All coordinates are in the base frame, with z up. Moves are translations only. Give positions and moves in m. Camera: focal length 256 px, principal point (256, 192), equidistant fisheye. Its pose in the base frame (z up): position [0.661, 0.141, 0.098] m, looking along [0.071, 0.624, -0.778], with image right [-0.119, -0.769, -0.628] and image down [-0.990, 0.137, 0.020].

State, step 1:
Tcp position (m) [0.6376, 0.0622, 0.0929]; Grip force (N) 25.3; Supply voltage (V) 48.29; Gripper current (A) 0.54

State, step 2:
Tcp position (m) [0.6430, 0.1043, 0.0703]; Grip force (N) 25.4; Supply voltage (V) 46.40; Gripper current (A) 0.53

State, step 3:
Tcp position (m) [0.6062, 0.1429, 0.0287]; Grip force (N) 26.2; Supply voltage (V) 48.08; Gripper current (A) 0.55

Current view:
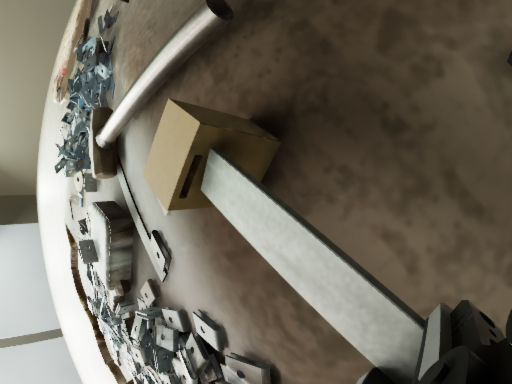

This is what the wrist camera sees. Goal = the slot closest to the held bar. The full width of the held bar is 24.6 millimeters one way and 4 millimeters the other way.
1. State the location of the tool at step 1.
[0.6376, 0.0622, 0.0929]

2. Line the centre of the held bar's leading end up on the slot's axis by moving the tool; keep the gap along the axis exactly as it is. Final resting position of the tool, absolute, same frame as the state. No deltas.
[0.6017, 0.1470, 0.0366]
